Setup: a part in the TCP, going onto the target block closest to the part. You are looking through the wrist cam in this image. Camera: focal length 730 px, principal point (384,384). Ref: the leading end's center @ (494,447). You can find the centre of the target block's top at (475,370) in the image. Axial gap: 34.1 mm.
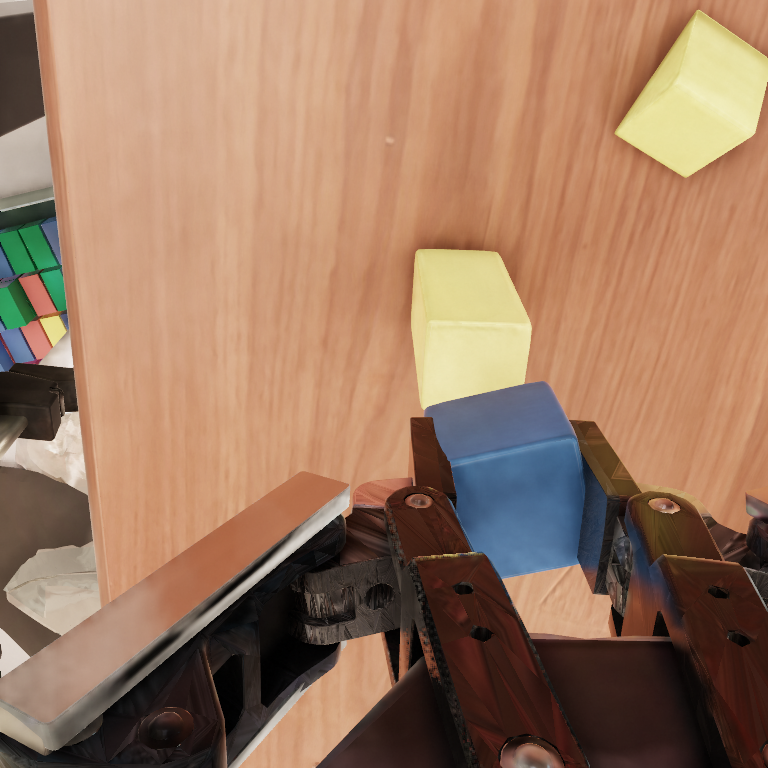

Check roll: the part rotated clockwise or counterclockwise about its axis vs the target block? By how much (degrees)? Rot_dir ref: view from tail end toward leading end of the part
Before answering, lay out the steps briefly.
Across its leading end, its midline runs from (433,459) to (557,434)
Matched to the target block, that would run from (432,444) to (557,449)
So it's rolled about 16° counterclockwise
So: counterclockwise, 16°
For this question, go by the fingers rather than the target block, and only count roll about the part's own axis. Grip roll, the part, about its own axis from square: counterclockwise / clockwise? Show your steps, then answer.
Across its leading end, its midline runs from (433,459) to (557,434)
Square in the fingers, that would run from (432,445) to (557,449)
So it's rolled about 15° counterclockwise
So: counterclockwise
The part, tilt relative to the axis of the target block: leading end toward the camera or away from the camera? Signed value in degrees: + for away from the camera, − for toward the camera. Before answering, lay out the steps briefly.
Leading end at (494,447)
30 mm back along its center line: (514,515)
If it were straight, that would be at (516,530)
The difference has a component of 14.9 px toward the camera
At about 3.78 px/mm, that's 14.9 / 3.78 = 3.9 mm
Its tail end leans asin(3.9 / 30) = 7° that way, so its leading end points away from the camera
So: 7
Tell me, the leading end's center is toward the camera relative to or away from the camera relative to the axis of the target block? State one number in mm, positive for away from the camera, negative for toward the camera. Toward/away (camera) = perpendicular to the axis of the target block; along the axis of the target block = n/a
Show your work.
Leading end at (494,447), target block at (475,370)
Gap along the axis ≈ 34.1 mm
Pushed straight on, it lands at (476,377)
Its miss has a component of 7.4 px away from the camera
Scale that way ≈ 3.1 px/mm
Offset = 7.4 / 3.1 = 2.4 mm
So: 2.4
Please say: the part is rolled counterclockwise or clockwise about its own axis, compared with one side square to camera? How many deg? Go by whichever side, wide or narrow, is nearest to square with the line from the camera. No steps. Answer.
clockwise, 4°
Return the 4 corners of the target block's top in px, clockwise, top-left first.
(426,321), (534,324), (520,416), (420,413)
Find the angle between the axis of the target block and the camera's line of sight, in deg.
30°
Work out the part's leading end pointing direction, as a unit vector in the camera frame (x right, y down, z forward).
[0.01, -0.38, 0.93]
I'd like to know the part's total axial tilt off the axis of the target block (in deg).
8°
